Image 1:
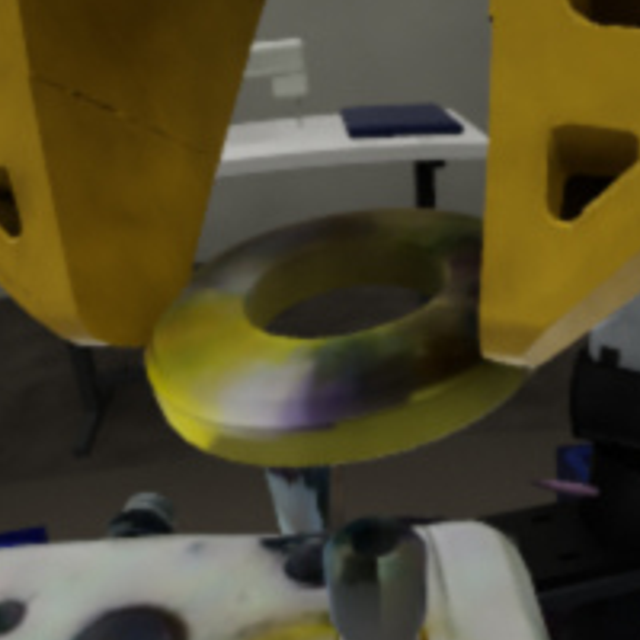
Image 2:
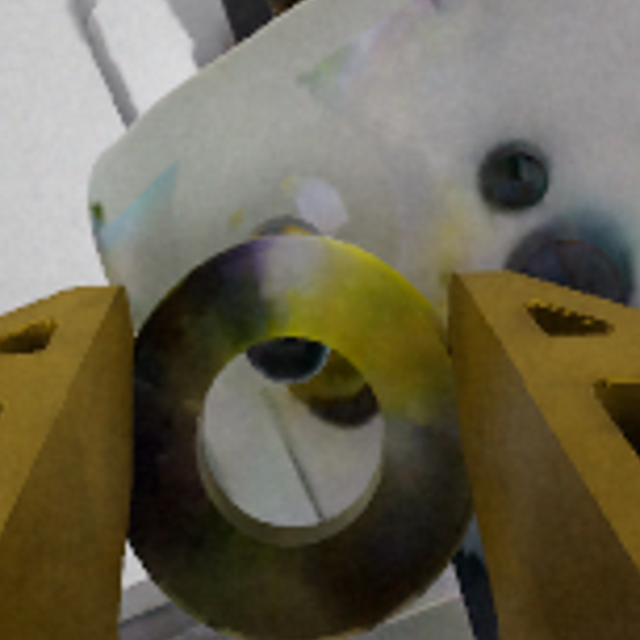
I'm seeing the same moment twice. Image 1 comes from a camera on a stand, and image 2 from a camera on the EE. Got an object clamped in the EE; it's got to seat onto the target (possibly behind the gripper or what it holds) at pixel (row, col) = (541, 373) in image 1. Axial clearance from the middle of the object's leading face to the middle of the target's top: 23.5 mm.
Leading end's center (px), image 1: x=356, y=336
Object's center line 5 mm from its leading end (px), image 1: x=348, y=289
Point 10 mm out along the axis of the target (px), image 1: x=368, y=461
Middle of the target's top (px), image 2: x=286, y=340
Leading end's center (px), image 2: x=287, y=423
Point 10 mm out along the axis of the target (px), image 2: x=285, y=372
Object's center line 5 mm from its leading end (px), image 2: x=287, y=437
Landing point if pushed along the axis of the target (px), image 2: x=288, y=338
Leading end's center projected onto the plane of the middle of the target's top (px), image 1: x=370, y=542
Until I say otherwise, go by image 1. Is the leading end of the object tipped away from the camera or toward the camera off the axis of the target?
Away
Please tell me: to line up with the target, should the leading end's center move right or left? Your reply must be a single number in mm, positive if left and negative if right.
-0.3
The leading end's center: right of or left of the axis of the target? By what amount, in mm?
Left, 0.3 mm
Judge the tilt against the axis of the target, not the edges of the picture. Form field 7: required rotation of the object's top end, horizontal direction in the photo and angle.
Right, 4°
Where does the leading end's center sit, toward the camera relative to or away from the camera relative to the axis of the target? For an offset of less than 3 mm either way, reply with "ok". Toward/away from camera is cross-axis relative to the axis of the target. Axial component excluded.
ok
